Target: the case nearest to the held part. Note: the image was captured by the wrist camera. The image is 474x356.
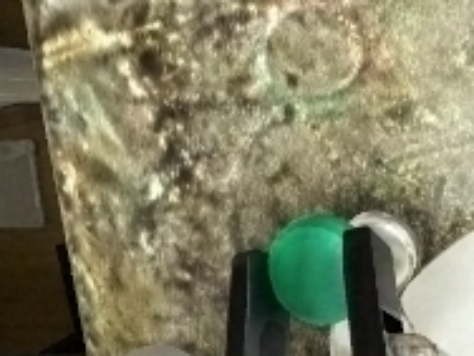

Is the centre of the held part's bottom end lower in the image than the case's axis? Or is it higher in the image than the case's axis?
Higher

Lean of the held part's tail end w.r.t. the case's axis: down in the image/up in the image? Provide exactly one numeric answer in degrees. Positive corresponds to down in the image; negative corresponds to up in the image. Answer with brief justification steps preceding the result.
Leading end at (324, 264)
10 mm back along its center line: (313, 277)
If it were straight, that would be at (312, 276)
The difference has a component of 0.7 px down in the image
At about 3.46 px/mm, that's 0.7 / 3.46 = 0.2 mm
Its tail end leans asin(0.2 / 10) = 1° that way, so its leading end points up in the image
Answer: 1

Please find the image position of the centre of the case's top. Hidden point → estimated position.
(373, 259)

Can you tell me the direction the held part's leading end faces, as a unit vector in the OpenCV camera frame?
[0.31, -0.10, 0.95]

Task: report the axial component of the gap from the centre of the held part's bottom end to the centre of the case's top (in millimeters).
21.8 mm

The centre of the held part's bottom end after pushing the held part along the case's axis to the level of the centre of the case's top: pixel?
(344, 242)

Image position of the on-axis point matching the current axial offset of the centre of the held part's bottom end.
(357, 285)
